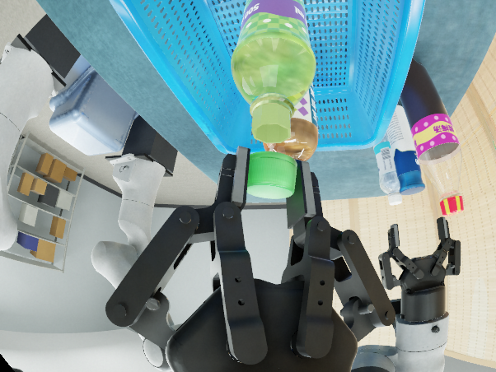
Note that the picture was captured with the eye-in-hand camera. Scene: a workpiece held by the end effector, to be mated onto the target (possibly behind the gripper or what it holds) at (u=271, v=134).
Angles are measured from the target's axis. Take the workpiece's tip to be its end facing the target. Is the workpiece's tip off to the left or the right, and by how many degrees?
The right, 3.5°

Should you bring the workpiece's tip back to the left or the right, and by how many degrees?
The left, 3.5°

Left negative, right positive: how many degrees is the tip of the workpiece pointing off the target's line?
3.5°

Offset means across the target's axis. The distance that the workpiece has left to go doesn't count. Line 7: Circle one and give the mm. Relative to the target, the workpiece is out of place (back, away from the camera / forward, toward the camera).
Back, away from the camera, 2.5 mm
